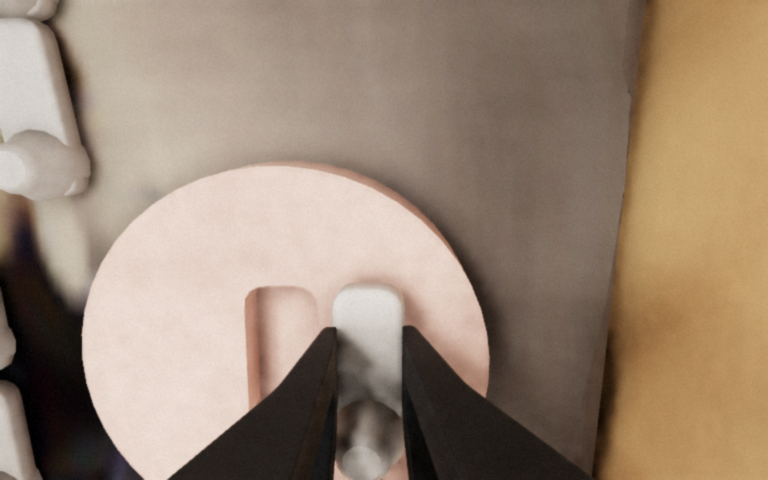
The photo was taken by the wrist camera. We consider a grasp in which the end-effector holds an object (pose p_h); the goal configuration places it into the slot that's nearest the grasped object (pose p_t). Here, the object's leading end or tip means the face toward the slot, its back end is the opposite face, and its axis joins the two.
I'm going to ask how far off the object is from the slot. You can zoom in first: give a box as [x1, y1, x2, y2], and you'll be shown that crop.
[160, 30, 610, 480]
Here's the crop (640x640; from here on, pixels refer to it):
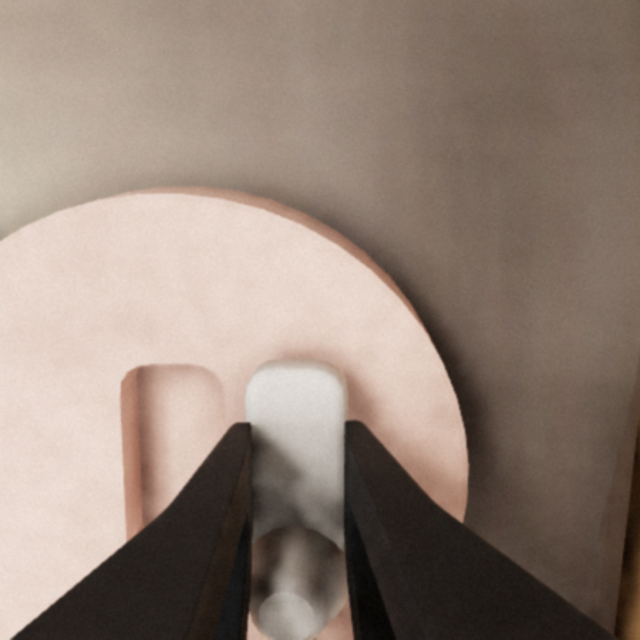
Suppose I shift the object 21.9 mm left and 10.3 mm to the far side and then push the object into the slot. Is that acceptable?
No. Tilt the object's back end 6° right, pivoting on its leading end. Then make that move, and slide it straight in.
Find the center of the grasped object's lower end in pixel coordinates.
(301, 481)
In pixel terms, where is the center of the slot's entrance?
(177, 486)
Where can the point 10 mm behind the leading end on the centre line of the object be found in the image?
(293, 508)
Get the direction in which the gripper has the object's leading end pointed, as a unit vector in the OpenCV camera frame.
[0.11, -0.18, 0.98]
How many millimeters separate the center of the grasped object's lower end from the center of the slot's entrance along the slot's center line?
5.8 mm
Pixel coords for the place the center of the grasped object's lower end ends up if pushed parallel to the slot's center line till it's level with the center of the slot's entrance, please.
(302, 465)
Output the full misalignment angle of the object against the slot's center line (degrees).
6
